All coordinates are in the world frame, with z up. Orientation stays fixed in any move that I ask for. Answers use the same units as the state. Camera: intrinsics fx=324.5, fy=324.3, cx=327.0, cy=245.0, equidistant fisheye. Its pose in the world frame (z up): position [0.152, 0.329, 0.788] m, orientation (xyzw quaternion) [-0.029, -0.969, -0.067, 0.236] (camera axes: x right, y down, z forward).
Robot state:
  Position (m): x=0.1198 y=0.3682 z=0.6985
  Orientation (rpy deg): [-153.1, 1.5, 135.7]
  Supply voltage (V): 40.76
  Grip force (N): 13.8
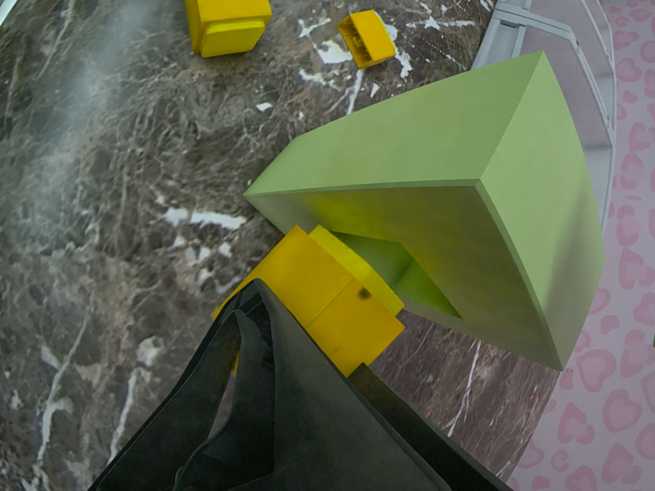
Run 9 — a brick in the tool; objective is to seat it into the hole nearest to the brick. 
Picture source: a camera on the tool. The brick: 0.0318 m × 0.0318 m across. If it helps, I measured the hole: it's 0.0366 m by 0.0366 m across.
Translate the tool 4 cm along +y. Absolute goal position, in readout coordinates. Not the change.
x=0.1198 y=0.4082 z=0.6985
